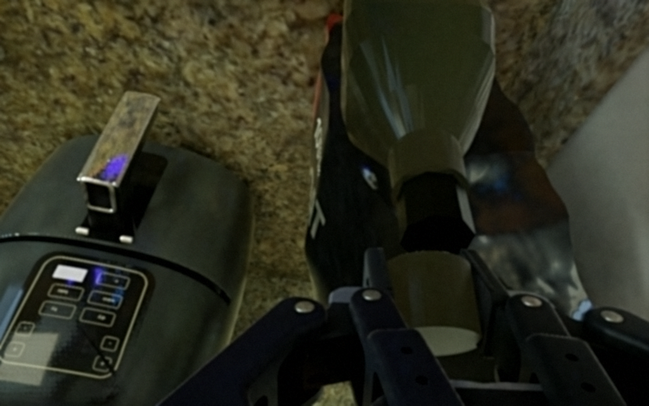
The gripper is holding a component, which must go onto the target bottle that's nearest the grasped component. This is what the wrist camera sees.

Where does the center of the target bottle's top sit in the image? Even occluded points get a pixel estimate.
(437, 239)
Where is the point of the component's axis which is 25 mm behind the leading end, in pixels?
(431, 341)
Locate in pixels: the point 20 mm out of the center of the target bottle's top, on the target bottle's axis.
(444, 287)
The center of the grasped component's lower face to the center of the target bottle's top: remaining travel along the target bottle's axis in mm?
9.3 mm
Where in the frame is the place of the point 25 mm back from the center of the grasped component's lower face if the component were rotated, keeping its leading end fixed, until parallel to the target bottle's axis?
(431, 336)
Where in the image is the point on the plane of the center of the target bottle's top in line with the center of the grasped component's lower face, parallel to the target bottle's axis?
(421, 249)
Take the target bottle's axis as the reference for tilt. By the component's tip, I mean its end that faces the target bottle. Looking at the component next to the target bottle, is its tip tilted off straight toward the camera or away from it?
Its tip is tilted off toward the camera.
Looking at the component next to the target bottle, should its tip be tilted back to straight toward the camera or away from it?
Its tip should be tilted back away from the camera.
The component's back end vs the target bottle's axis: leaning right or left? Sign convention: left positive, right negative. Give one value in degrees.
1
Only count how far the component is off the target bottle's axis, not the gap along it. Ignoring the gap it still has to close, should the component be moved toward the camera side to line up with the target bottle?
Yes
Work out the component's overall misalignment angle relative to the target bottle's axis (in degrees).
9 deg
